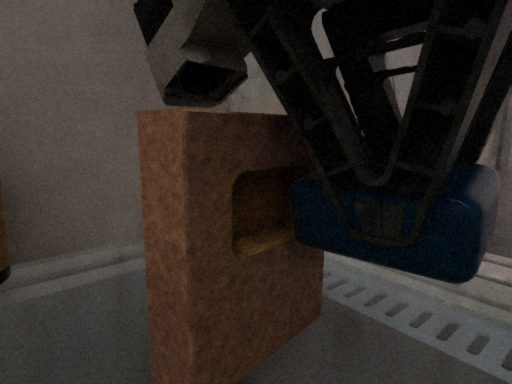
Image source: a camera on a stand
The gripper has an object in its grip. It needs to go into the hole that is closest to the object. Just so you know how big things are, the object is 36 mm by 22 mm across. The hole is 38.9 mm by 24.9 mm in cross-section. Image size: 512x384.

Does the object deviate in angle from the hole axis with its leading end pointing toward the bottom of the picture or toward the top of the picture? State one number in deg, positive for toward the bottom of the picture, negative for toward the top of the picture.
1

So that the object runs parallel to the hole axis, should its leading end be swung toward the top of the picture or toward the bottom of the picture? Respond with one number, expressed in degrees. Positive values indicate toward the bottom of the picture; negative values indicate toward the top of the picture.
-1

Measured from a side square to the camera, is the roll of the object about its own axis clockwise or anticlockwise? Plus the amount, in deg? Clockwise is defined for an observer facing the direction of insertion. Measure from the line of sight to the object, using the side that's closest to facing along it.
anticlockwise, 22°

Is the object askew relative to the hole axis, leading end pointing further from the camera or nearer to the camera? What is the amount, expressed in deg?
further, 1°

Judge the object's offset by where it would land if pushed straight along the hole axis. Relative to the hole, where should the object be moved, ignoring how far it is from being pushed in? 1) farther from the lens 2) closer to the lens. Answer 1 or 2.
2

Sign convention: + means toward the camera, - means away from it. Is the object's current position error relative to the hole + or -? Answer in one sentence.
The error is -.

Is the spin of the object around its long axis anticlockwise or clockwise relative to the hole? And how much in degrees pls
anticlockwise, 9°

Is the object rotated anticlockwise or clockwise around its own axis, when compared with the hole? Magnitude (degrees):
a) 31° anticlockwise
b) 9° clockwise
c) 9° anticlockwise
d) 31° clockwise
c

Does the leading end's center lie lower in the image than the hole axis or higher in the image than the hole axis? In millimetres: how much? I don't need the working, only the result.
higher, 5.4 mm

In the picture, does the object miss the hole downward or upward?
It misses upward in the picture.
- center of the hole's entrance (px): (276, 207)
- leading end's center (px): (315, 197)
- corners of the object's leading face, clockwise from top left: (283, 184), (337, 159), (339, 207), (289, 242)
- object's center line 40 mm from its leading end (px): (445, 215)
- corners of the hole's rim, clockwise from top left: (231, 173), (312, 162), (309, 231), (231, 263)
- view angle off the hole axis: 53°
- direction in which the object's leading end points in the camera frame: [-0.75, -0.11, 0.66]
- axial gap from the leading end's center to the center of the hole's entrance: 2.7 mm
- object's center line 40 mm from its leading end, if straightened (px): (445, 219)
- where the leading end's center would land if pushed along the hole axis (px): (308, 196)
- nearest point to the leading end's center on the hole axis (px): (283, 208)
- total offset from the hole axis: 18.1 mm
